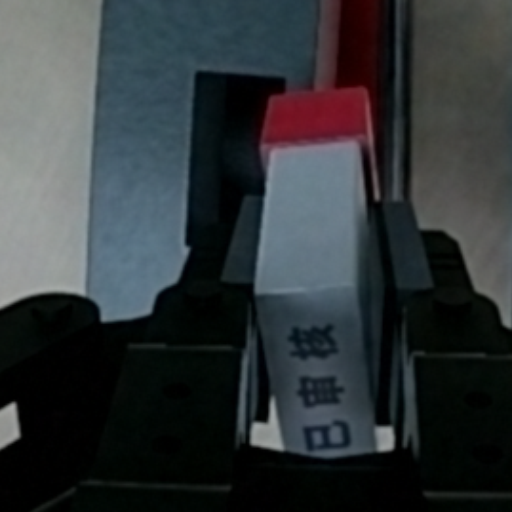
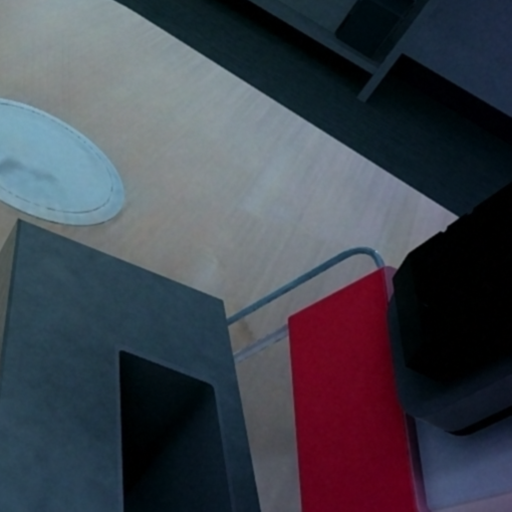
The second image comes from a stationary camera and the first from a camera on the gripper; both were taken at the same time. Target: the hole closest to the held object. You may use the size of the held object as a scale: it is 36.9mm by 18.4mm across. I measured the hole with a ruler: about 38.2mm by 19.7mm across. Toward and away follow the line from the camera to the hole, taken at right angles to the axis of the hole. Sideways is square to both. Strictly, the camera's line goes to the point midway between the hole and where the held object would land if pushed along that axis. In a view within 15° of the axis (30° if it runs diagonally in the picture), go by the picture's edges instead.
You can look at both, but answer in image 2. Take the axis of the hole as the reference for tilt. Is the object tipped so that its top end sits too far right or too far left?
right
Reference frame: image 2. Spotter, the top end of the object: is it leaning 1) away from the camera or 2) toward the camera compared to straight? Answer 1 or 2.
2
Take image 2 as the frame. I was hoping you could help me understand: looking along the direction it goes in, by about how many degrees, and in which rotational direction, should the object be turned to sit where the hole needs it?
9.4° clockwise
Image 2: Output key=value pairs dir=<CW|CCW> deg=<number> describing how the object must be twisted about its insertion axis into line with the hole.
dir=CW deg=9.4
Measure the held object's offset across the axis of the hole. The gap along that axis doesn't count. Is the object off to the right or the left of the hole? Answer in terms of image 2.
It's off to the right.
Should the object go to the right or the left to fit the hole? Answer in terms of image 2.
It should go to the left.
